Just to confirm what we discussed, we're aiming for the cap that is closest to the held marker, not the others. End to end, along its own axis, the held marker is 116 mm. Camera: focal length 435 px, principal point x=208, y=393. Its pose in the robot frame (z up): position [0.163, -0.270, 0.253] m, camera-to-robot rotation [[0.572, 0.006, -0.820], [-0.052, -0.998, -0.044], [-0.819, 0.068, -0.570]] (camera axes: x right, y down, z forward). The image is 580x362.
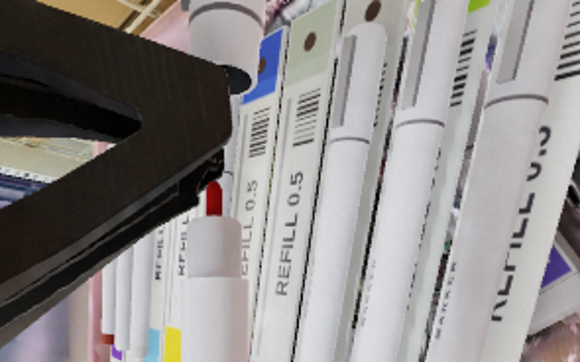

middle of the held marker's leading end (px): x=214, y=181
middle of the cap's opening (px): x=222, y=80
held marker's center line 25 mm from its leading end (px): x=214, y=318
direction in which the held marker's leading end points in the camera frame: [-0.01, -0.99, -0.15]
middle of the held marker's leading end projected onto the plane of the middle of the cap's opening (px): x=222, y=63
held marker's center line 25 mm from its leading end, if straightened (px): x=203, y=317
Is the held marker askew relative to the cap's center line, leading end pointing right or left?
left
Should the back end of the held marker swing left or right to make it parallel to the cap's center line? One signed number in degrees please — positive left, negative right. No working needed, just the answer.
5
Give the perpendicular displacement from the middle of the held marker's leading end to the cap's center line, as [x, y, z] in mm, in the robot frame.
[-4.9, 0.9, -3.5]
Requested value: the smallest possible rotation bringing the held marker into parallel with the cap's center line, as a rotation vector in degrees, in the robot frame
[-2, 0, -5]
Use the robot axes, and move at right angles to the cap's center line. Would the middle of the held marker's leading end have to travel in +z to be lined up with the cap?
no
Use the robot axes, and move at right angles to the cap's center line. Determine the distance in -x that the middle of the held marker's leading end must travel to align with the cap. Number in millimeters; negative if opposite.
4.9
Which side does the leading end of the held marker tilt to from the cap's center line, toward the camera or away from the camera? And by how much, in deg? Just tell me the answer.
away, 3 deg
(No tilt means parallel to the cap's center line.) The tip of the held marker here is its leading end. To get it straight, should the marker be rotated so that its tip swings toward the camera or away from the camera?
Toward the camera
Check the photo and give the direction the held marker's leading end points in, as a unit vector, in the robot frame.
[0.11, 0.99, 0.02]
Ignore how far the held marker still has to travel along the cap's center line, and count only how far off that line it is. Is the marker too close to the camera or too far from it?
Too close
